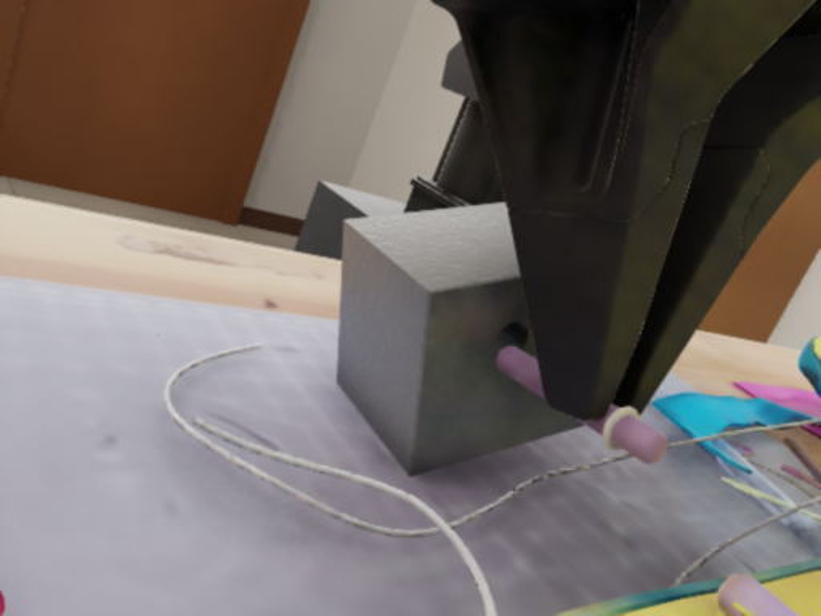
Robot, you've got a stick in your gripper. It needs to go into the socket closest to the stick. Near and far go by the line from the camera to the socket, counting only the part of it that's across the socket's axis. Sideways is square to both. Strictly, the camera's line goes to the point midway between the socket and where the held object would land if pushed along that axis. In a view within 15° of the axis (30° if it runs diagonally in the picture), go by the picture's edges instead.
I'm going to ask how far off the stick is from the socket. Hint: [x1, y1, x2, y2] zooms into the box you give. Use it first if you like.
[400, 260, 570, 430]
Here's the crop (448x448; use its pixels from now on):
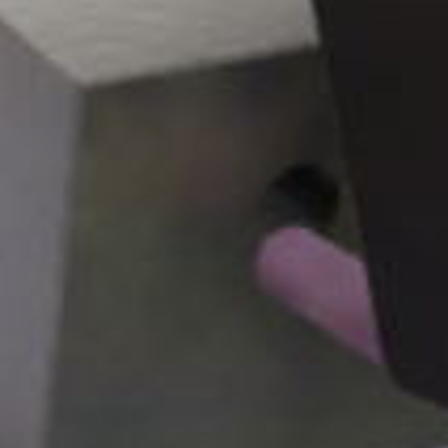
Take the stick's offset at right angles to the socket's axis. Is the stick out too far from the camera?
No
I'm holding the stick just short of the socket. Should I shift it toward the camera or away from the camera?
I should shift it away from the camera.
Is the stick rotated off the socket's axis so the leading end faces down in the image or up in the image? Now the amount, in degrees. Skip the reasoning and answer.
down, 6°
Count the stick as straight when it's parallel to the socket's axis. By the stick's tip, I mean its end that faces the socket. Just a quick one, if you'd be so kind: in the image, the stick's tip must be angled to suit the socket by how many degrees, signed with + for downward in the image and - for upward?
-6°
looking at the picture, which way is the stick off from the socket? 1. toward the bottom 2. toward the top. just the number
1
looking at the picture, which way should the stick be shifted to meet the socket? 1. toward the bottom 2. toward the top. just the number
2
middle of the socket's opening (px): (296, 210)
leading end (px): (278, 255)
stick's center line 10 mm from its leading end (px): (362, 307)
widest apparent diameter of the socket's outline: 108 px
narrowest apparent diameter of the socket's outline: 72 px
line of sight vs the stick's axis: 45°
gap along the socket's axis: 4 mm
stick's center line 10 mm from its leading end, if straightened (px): (357, 322)
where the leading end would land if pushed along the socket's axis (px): (246, 228)
